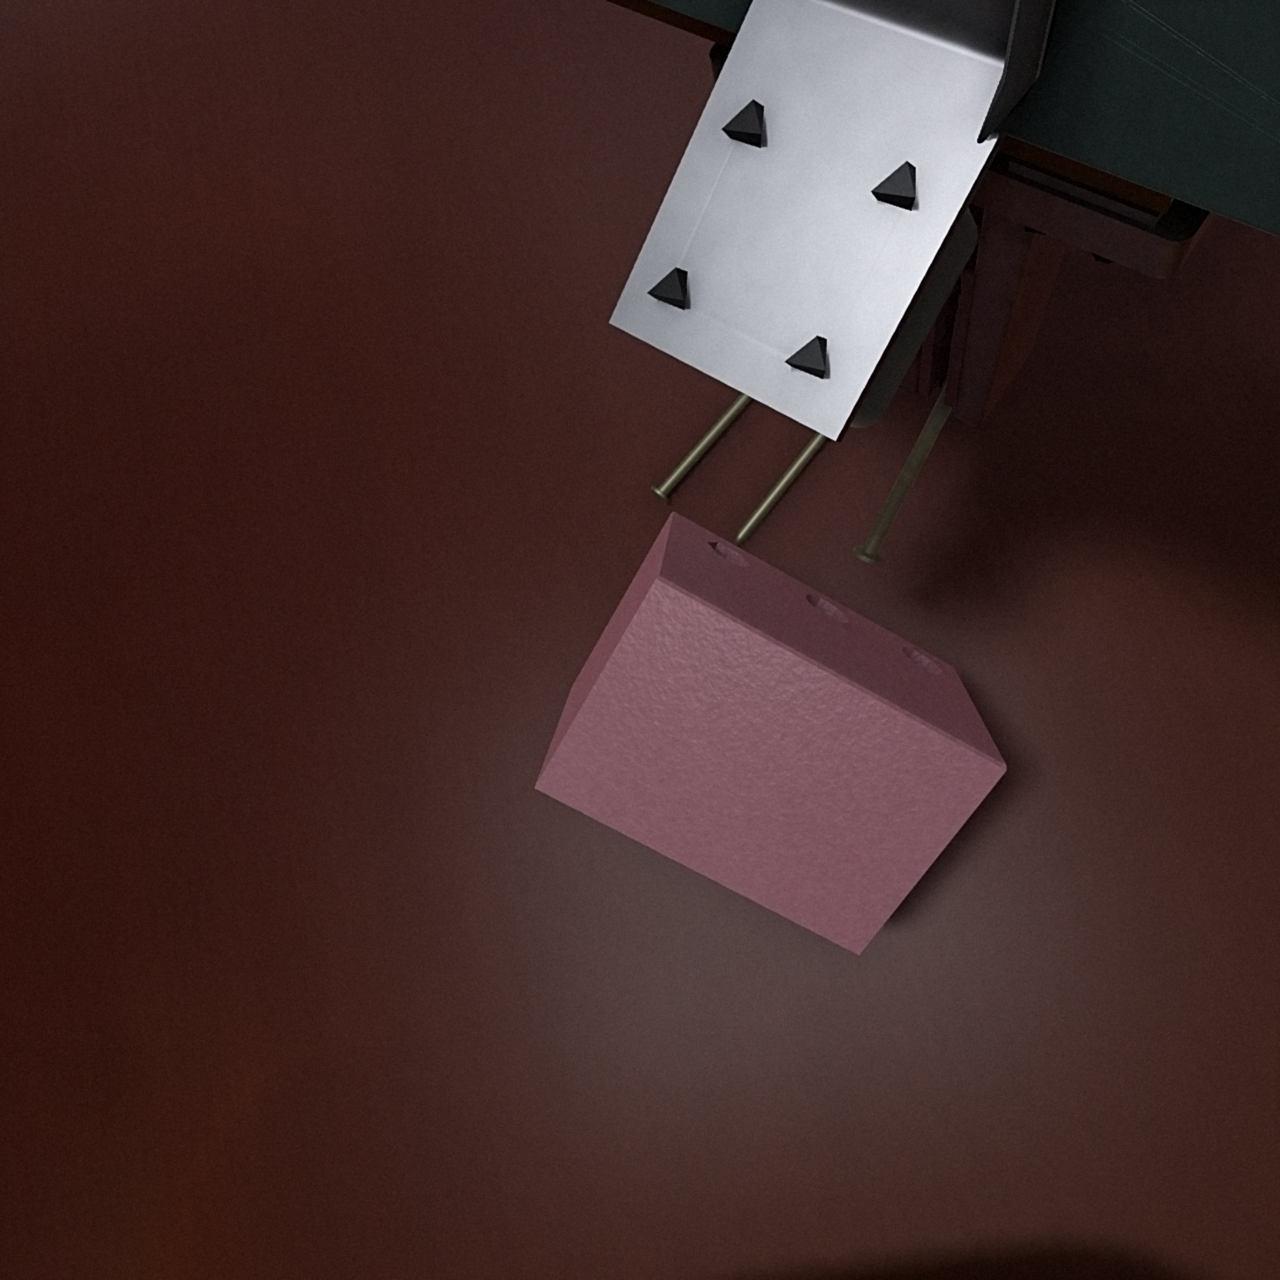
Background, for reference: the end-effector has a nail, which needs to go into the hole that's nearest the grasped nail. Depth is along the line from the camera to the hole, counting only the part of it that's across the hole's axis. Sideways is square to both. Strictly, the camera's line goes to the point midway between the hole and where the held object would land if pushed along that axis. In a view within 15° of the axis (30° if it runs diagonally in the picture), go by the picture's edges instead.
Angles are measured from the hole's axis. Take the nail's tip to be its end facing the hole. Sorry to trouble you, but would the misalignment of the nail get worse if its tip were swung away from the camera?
Yes
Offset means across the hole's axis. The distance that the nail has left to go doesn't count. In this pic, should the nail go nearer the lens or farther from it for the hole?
Nearer
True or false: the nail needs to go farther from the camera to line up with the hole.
False
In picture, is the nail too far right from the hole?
Yes
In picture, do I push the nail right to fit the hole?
No
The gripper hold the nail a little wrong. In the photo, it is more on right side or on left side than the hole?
Right side
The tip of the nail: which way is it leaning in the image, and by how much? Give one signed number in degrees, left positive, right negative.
-6.3°
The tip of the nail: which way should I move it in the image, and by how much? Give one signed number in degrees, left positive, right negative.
6.3°
